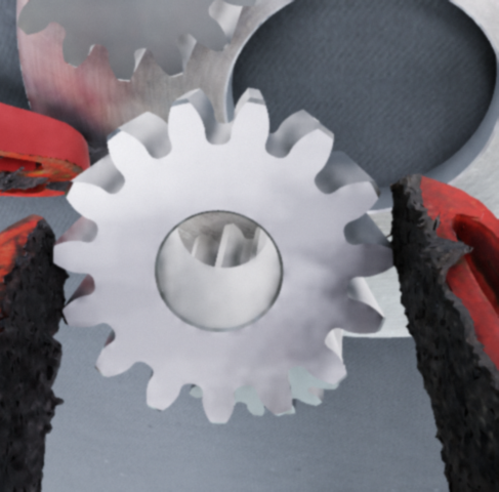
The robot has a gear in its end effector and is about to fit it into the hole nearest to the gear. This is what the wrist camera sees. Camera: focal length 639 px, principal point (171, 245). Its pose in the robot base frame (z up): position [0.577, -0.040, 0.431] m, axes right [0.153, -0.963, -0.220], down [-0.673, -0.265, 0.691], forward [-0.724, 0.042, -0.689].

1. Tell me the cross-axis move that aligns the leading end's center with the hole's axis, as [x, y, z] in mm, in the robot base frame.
[4.0, -19.4, 0.0]
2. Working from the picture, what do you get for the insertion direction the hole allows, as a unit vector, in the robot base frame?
[0.00, 0.00, -1.00]
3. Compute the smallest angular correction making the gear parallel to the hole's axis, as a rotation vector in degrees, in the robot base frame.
[-1, -29, 0]
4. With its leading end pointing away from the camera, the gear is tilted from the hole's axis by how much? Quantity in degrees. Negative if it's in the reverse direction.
+29
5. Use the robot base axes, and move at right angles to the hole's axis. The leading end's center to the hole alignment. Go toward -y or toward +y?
-y
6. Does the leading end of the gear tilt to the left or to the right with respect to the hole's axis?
left
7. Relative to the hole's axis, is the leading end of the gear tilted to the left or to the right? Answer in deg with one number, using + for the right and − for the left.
-6
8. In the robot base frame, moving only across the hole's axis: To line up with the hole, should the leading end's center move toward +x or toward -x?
+x
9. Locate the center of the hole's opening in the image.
(355, 113)
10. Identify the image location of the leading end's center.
(224, 222)
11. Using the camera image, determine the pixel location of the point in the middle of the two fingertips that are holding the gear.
(221, 241)
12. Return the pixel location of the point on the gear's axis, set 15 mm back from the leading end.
(221, 249)
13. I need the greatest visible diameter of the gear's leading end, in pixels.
265
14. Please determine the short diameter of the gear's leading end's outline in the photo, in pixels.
255
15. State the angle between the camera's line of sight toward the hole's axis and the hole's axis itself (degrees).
32
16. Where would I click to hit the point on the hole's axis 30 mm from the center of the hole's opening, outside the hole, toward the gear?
(351, 216)
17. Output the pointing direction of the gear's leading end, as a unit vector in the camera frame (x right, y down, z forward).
[0.11, -0.28, 0.95]
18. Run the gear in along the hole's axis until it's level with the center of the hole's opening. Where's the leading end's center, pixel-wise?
(252, 104)
